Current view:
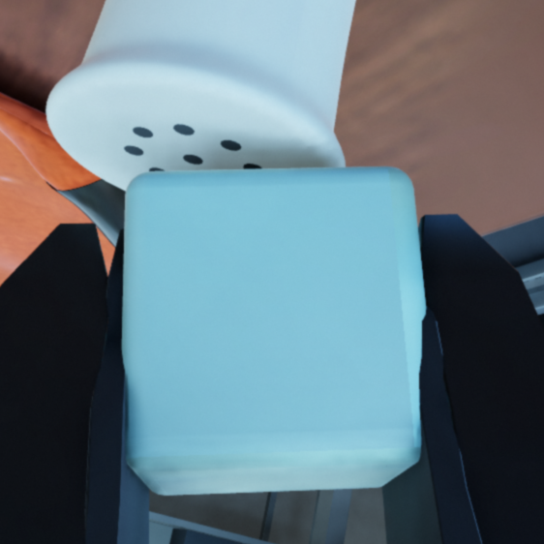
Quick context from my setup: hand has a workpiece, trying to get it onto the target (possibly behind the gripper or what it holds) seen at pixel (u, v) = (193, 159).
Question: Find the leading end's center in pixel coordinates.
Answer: (265, 213)

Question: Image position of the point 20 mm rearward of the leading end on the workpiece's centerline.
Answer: (274, 422)

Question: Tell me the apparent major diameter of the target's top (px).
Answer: 308 px

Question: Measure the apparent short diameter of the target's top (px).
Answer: 128 px

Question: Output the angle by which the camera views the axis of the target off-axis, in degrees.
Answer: 65 degrees

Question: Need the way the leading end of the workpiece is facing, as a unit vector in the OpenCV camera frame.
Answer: [-0.04, -0.92, 0.39]

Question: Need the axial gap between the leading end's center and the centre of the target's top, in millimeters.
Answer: 3 mm

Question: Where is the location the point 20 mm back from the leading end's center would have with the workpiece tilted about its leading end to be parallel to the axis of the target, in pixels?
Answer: (221, 417)

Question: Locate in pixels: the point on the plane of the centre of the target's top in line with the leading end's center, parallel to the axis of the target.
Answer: (272, 184)

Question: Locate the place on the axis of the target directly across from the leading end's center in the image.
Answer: (185, 189)

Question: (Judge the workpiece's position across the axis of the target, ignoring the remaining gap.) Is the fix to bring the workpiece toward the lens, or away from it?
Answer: Toward the lens, 1 mm.

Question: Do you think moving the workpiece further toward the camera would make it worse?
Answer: No

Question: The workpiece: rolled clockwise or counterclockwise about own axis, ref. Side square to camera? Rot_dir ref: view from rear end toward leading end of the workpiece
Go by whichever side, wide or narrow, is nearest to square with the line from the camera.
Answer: clockwise

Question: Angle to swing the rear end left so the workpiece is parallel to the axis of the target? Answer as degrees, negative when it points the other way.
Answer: +14

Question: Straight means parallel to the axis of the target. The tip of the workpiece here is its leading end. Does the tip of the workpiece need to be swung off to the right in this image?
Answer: Yes.
